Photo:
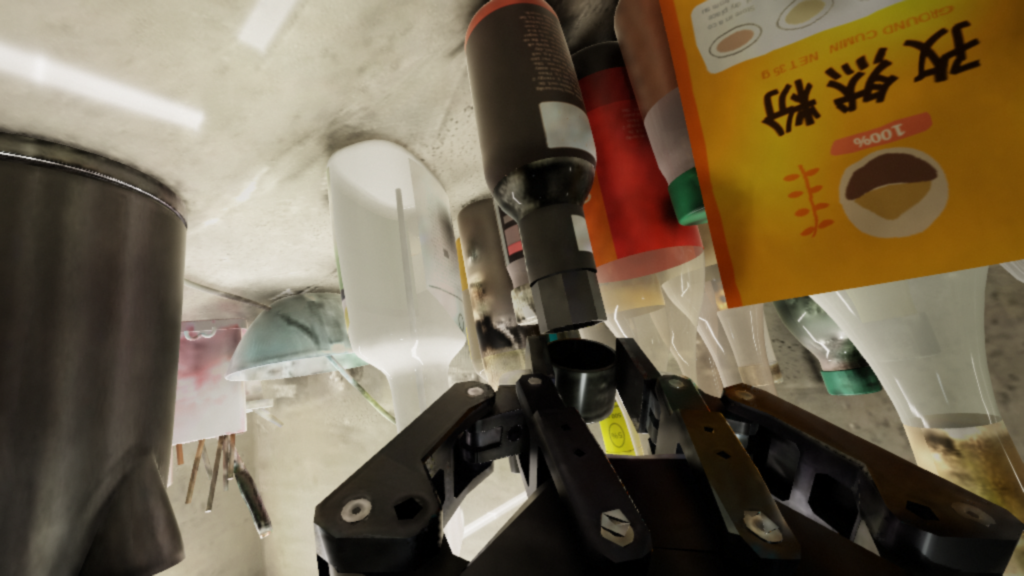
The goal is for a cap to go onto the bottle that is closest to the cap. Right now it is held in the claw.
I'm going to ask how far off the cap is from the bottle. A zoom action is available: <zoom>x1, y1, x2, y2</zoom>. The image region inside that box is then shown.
<zoom>510, 280, 660, 430</zoom>
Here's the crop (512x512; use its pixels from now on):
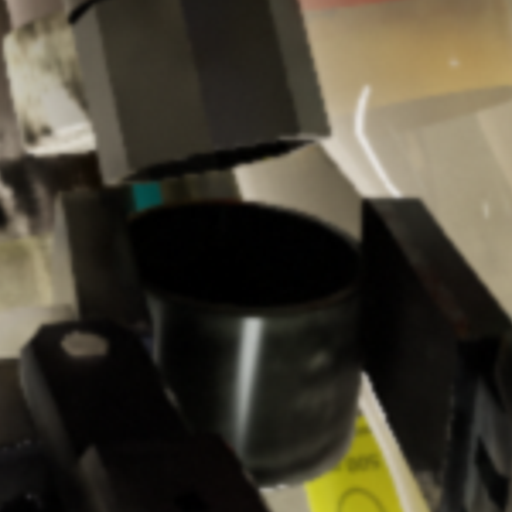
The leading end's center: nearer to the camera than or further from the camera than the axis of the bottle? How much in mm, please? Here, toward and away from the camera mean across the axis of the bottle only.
Hard to tell from this view: somewhere between 6.0 mm nearer and 13.0 mm further. I'd look again from closer, or from another side.
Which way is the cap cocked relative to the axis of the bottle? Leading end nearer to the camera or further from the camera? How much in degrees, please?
Nearer, 28 degrees
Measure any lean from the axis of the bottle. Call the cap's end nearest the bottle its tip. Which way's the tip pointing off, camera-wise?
Toward the camera.
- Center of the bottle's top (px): (216, 161)
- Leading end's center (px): (236, 249)
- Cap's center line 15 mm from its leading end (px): (229, 357)
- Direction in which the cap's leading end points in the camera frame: [0.01, -0.96, -0.28]
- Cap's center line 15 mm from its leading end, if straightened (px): (264, 372)
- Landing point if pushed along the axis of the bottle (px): (216, 163)
